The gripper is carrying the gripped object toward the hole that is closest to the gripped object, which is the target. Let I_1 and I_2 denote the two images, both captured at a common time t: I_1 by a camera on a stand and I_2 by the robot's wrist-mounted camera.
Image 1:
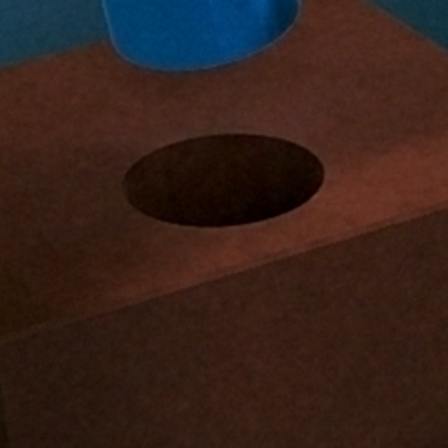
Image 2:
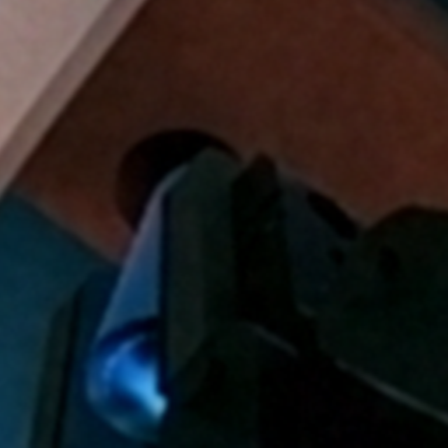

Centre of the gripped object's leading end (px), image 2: [218, 222]
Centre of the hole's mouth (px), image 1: [223, 178]
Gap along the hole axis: 12.9 mm
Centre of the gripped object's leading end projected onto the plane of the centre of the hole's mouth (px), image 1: [216, 151]
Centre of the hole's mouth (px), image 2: [182, 190]
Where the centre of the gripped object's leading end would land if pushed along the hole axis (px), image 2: [219, 172]
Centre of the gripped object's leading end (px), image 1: [206, 23]
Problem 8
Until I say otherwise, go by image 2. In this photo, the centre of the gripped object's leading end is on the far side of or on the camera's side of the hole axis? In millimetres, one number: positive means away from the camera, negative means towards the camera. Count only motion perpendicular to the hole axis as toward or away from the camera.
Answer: -3.0
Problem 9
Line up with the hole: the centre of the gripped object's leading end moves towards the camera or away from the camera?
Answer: Away
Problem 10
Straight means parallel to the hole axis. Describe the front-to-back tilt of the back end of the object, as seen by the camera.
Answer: Leaning toward the camera
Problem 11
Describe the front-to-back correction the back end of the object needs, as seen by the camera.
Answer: Leaning away from the camera
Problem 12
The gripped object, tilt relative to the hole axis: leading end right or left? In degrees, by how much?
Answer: Right, 7°
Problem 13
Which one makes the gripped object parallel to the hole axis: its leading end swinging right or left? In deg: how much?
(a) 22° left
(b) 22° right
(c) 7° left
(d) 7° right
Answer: c
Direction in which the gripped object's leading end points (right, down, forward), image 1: [0.18, 0.82, 0.54]
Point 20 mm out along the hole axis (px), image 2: [176, 272]
